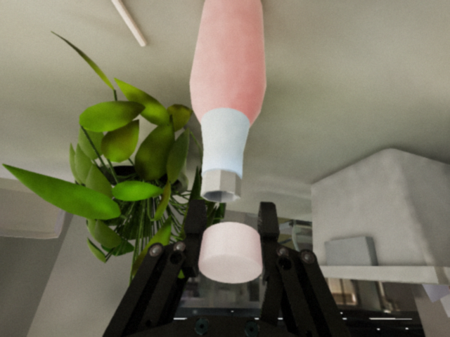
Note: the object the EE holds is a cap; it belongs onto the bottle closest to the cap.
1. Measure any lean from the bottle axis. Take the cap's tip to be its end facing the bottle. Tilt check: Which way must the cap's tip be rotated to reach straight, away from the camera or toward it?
The tip must be rotated 24° toward the camera.

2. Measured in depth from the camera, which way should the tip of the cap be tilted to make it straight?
Toward the camera

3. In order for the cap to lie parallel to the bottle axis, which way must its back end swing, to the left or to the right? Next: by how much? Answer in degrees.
1 deg right

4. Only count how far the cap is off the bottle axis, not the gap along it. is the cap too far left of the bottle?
no

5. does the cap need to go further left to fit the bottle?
yes

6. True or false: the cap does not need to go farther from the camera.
False

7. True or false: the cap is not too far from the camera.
True

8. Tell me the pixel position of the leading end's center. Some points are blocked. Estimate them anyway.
(231, 239)

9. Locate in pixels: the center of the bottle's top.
(220, 196)

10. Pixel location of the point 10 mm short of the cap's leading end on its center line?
(230, 258)

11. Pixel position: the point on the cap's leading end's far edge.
(229, 253)

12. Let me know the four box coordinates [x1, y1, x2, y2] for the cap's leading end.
[202, 221, 260, 254]

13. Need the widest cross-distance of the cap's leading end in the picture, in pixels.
58

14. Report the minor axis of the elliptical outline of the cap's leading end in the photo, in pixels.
32

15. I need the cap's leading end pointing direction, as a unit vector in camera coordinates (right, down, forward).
[0.06, -0.64, 0.77]

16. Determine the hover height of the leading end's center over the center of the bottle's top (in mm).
25.6

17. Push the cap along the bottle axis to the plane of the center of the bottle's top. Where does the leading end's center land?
(233, 192)
